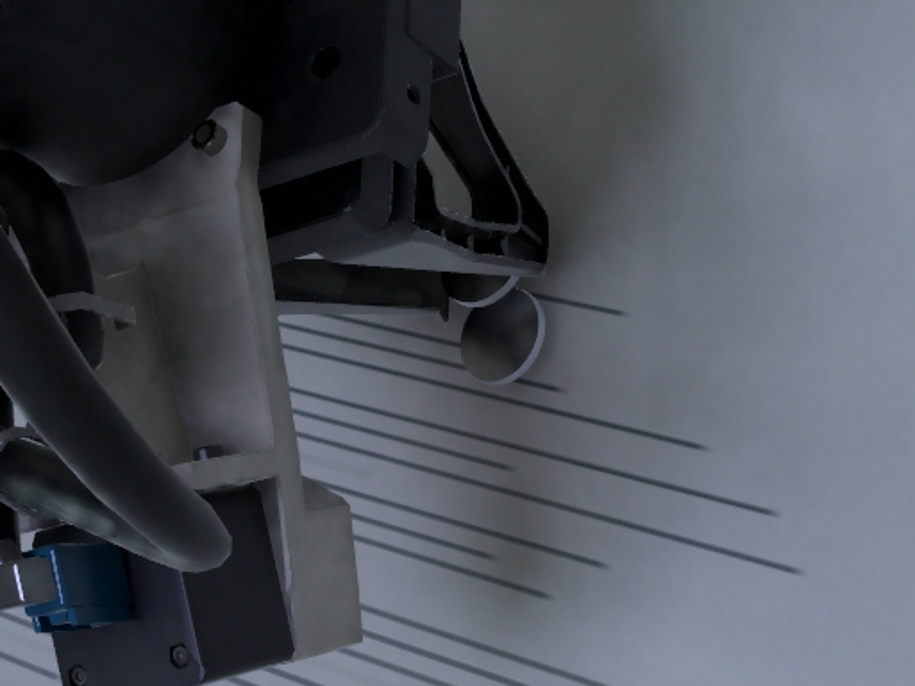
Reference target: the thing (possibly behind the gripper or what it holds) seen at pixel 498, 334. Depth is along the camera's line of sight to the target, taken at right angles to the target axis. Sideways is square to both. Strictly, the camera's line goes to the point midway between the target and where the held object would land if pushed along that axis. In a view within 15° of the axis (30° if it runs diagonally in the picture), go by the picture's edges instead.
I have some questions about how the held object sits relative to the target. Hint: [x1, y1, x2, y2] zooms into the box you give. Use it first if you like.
[220, 30, 630, 440]
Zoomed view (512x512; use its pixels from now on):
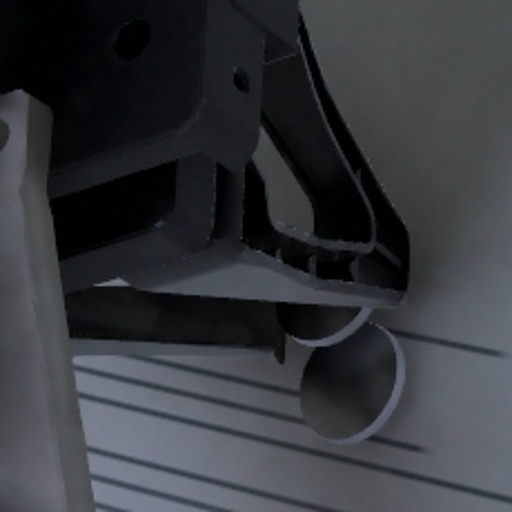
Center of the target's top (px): (347, 380)
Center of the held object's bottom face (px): (335, 292)
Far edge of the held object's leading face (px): (296, 273)
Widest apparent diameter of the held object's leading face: 123 px
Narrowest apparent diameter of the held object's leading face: 88 px
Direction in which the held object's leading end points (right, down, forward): [0.57, 0.39, 0.72]
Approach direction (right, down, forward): [0.62, 0.30, 0.73]
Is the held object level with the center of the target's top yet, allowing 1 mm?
Yes
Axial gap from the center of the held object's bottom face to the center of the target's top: 0.9 mm
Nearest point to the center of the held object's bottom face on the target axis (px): (343, 378)
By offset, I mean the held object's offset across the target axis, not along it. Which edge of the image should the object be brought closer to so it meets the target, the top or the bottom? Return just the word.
bottom
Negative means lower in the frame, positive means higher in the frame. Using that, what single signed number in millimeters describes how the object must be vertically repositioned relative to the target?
-11.6 mm
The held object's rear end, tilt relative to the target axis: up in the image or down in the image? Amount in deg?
6° up
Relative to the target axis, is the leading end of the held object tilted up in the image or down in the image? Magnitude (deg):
6° down
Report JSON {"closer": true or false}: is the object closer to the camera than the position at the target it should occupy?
{"closer": false}
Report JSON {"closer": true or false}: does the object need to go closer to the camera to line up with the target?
{"closer": true}
